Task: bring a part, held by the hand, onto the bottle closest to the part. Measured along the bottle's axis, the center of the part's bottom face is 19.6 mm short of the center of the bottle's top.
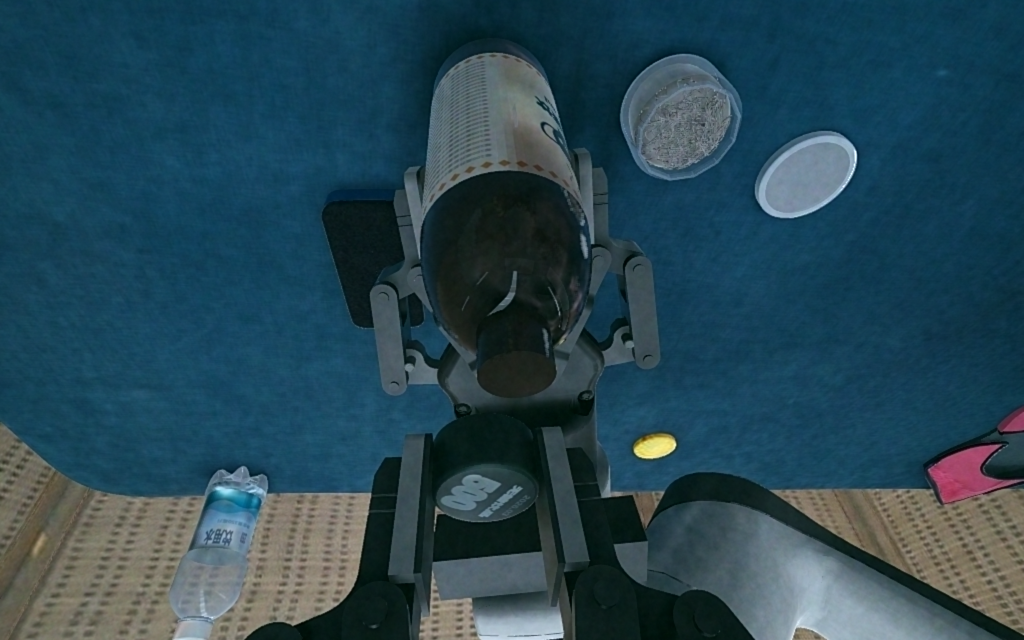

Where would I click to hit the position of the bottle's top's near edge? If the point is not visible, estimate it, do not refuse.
(516, 350)
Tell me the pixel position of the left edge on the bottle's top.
(476, 378)
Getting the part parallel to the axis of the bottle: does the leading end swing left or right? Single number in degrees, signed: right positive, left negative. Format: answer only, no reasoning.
1
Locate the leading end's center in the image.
(483, 444)
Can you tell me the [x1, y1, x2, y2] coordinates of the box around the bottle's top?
[476, 350, 556, 398]
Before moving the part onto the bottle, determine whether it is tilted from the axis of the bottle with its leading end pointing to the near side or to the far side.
Far side
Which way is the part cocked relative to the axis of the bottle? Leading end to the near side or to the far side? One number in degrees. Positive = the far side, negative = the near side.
7
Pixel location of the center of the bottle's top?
(516, 376)
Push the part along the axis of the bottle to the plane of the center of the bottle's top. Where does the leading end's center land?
(481, 387)
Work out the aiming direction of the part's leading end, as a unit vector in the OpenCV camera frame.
[-0.08, -0.64, 0.76]
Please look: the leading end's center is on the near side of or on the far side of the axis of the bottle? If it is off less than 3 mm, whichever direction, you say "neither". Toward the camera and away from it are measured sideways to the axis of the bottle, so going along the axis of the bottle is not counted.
Far side
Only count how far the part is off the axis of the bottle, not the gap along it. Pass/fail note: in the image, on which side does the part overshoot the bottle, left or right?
Left
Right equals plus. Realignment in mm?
10.8 mm
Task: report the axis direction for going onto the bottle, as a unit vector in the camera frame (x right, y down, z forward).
[-0.07, -0.73, 0.68]
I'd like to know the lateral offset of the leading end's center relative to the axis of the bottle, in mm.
11.7
